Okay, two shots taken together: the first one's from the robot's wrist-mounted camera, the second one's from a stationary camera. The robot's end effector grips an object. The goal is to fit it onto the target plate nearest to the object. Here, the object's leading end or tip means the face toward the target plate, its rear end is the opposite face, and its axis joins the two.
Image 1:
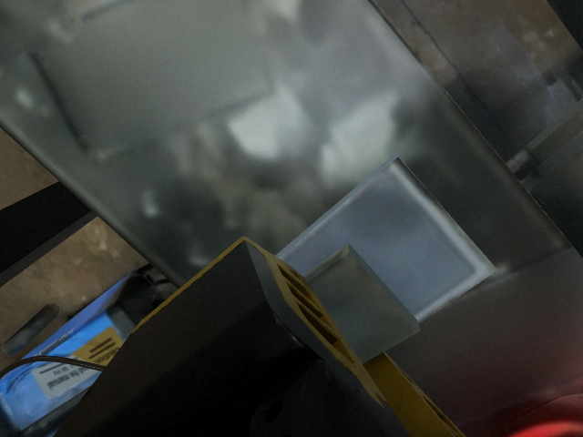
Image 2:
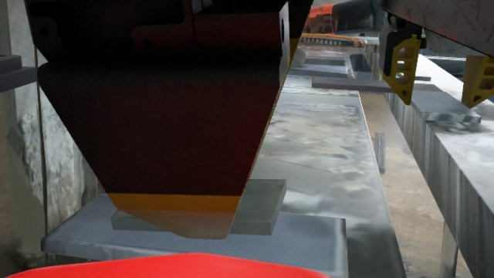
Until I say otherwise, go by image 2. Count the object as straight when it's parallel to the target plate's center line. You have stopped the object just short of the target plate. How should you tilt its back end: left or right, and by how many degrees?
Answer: Right, 7°

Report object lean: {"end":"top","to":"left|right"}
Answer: {"end":"top","to":"left"}

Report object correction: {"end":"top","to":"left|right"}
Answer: {"end":"top","to":"right"}

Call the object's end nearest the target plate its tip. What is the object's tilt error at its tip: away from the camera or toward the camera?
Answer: The tip is off by 4° away from the camera.
